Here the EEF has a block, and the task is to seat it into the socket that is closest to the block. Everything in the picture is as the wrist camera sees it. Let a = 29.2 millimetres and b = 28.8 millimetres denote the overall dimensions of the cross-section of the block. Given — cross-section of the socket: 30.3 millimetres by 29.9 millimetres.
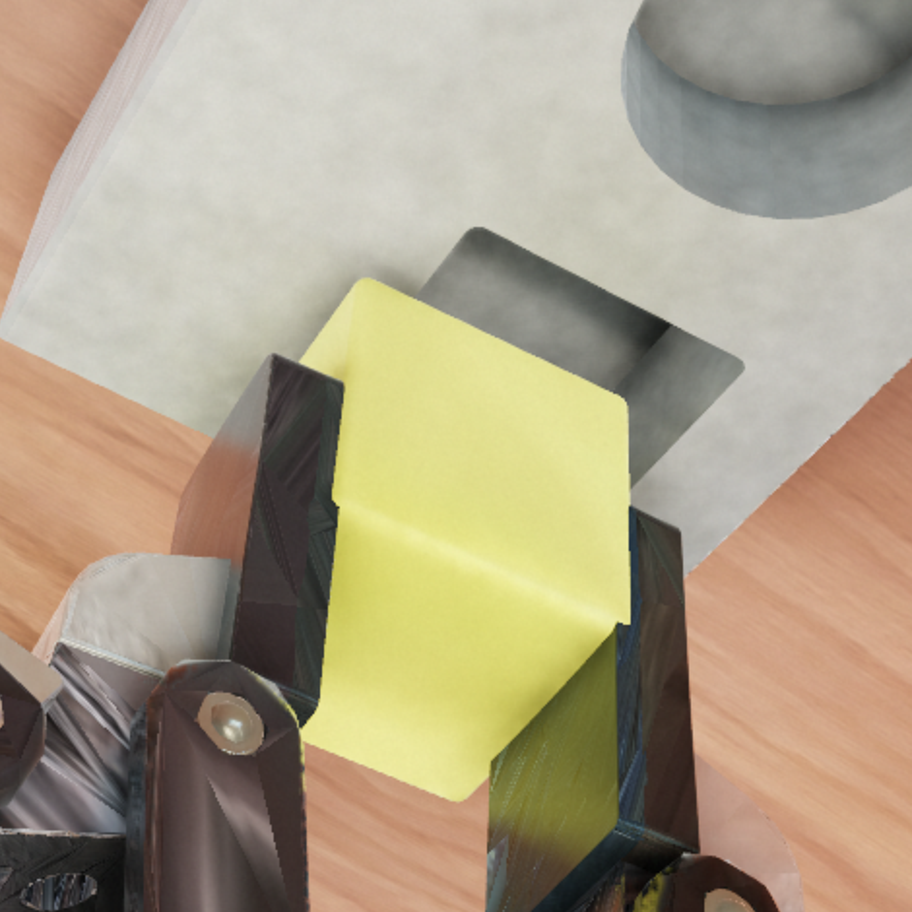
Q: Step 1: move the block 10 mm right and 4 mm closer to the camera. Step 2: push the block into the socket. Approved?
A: Yes. It's already straight, so go ahead.

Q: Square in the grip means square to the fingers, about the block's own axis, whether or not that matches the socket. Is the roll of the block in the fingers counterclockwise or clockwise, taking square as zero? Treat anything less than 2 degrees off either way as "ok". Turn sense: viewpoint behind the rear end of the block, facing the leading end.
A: ok

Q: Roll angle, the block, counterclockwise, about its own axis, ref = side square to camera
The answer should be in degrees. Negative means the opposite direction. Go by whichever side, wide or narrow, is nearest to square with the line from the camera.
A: -26
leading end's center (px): (420, 431)
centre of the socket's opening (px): (523, 398)
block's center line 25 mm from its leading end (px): (403, 625)
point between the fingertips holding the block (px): (430, 498)
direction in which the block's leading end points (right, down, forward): [0.12, -0.68, 0.73]
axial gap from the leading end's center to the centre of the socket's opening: 2 mm
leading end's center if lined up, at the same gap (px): (522, 412)
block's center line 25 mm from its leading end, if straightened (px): (399, 624)
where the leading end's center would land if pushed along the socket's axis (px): (421, 418)
